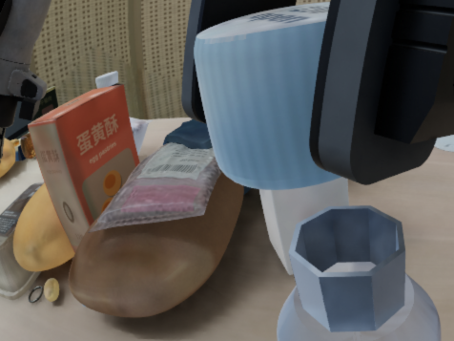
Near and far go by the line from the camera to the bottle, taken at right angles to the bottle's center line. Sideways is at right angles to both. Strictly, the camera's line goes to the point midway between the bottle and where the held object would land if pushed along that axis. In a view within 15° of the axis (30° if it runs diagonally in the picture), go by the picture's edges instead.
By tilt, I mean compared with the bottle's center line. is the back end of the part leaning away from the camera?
no
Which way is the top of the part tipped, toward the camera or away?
toward
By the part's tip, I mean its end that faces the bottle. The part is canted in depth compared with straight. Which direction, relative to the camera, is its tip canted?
Away from the camera
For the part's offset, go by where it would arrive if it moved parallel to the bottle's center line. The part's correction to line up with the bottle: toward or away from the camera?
Away
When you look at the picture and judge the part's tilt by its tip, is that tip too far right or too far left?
The tip is too far right.
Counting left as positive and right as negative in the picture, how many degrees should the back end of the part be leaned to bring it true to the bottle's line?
-5°
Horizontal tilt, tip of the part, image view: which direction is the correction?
Left
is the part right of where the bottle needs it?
no
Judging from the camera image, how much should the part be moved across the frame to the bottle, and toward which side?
6.8 mm toward the right
